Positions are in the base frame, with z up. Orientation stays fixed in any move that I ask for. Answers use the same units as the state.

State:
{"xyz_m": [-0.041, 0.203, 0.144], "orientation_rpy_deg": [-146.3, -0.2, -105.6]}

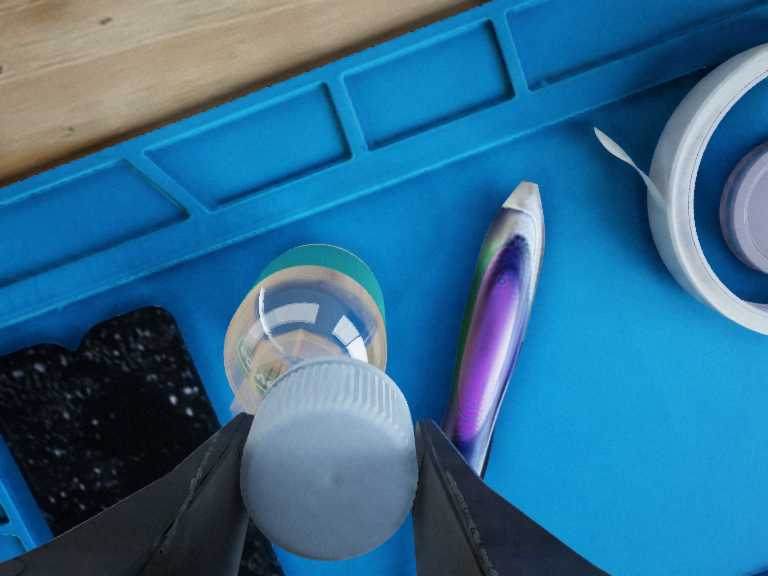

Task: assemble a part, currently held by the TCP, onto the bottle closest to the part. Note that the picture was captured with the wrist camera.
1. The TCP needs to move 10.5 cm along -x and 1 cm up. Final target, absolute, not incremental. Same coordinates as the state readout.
[-0.146, 0.203, 0.154]
